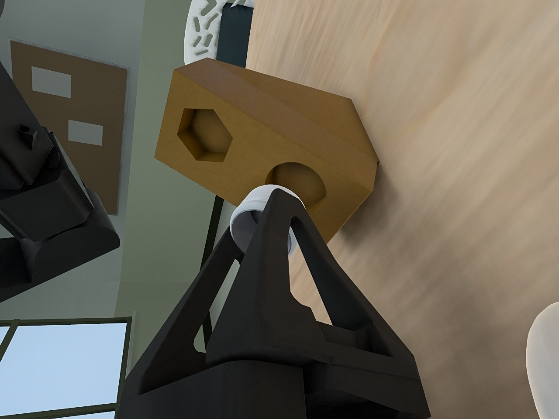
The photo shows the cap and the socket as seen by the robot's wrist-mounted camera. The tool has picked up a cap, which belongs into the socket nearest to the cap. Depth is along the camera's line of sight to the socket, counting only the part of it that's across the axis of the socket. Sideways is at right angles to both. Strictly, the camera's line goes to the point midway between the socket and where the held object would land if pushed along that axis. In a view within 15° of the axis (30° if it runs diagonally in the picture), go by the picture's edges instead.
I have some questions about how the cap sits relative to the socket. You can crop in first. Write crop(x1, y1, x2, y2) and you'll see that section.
crop(240, 110, 360, 230)
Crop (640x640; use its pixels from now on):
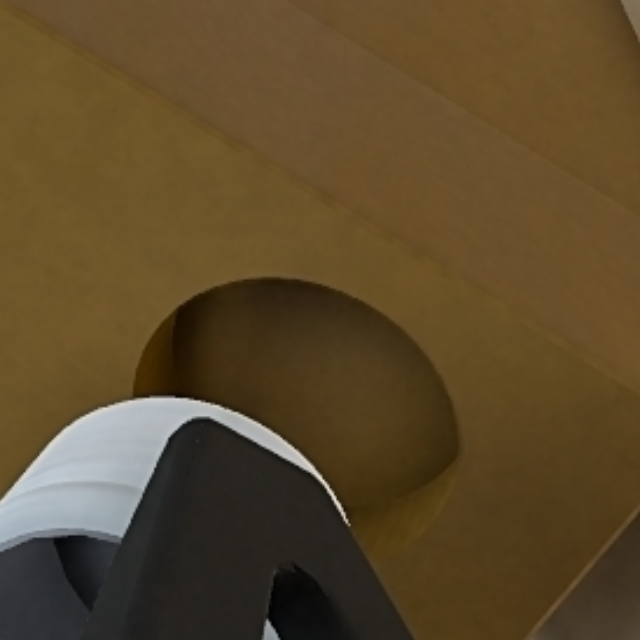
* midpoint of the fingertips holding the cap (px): [118, 551]
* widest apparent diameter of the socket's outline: 338 px
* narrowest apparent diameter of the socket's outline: 278 px
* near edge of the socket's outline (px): [363, 301]
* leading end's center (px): [197, 543]
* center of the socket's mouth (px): [291, 431]
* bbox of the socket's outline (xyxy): [132, 278, 458, 570]
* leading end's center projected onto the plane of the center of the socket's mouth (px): [268, 417]
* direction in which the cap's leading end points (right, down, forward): [0.34, -0.51, 0.79]

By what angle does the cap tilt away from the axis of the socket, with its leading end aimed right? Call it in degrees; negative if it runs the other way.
3

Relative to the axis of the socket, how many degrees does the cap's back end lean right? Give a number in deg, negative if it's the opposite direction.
-3
